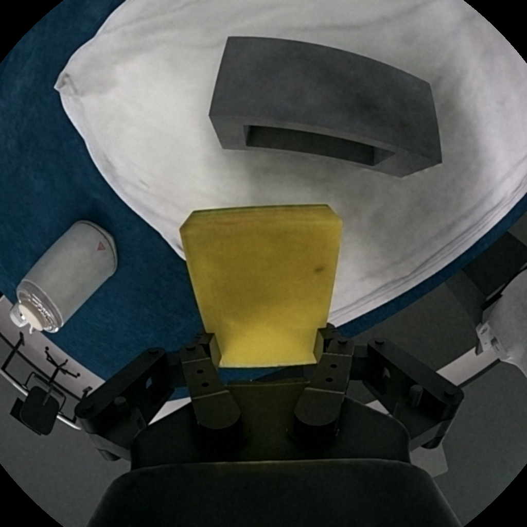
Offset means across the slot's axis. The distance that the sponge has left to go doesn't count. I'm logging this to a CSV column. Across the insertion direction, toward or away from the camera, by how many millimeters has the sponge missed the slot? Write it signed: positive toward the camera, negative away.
2.7
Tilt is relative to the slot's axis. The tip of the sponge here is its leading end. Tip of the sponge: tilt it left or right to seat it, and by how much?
Right by 4.9°
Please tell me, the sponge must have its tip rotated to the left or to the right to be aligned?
To the right.
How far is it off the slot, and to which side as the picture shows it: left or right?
24.8 mm to the left
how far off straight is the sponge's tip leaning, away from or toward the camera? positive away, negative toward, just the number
-25.8°
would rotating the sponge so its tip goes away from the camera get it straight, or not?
yes
